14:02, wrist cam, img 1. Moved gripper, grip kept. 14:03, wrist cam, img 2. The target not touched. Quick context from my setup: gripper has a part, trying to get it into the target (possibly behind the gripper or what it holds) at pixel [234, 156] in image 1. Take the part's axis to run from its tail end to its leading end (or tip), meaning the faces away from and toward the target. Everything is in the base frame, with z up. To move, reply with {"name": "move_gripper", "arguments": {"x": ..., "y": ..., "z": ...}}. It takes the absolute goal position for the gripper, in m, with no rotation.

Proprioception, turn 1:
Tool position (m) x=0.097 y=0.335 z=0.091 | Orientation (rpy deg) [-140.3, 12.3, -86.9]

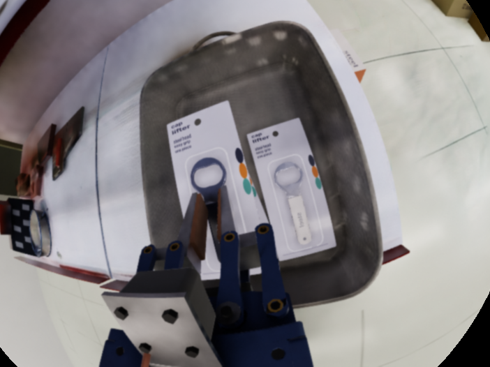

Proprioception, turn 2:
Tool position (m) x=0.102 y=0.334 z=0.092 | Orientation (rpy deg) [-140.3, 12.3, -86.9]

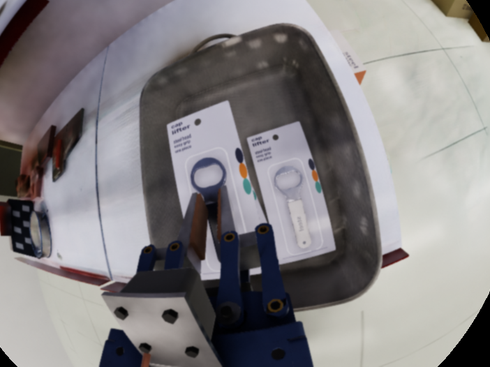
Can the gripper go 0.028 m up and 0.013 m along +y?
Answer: {"name": "move_gripper", "arguments": {"x": 0.102, "y": 0.347, "z": 0.120}}

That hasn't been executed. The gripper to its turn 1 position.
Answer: {"name": "move_gripper", "arguments": {"x": 0.097, "y": 0.335, "z": 0.091}}
